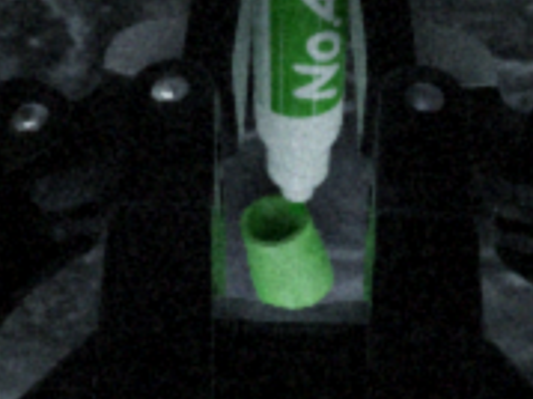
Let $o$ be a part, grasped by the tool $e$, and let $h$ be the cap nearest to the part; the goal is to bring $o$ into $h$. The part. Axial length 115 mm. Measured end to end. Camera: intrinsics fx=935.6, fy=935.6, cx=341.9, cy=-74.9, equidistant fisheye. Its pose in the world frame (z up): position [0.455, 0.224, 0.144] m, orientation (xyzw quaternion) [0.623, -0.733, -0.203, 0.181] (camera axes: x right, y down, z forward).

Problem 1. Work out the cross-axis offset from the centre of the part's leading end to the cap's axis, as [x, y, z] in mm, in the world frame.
[0.0, 6.9, -5.4]
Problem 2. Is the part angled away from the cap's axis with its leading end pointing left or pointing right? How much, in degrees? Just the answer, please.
Left, 11 degrees
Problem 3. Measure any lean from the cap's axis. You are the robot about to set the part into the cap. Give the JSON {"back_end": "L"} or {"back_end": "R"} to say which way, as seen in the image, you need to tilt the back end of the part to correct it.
{"back_end": "L"}
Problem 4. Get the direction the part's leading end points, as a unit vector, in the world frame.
[-0.98, 0.20, -0.01]
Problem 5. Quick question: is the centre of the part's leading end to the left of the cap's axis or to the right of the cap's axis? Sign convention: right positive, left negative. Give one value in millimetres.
+5
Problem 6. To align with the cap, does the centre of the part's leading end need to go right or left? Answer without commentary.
Left
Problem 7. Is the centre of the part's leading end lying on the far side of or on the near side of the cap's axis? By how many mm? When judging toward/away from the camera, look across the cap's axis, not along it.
Near side, 7 mm
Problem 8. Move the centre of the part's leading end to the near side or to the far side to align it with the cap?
Far side
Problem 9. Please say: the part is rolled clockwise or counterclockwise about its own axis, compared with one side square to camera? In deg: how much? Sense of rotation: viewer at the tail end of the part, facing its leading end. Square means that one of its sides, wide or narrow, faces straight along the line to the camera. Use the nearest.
Unclear from this view: somewhere between 15 degrees clockwise and 15 degrees counterclockwise. A closer look or another angle would help.
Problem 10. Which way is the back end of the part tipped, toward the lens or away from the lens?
Toward the lens
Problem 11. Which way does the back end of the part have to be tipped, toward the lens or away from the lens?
Away from the lens
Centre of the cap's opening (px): (274, 219)
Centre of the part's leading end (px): (297, 209)
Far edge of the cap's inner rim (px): (268, 199)
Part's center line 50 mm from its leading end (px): (300, 21)
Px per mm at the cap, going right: 4.6
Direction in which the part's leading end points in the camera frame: [-0.04, 0.85, 0.53]
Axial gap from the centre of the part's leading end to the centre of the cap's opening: 8 mm
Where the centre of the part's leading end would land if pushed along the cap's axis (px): (304, 234)
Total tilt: 11 degrees
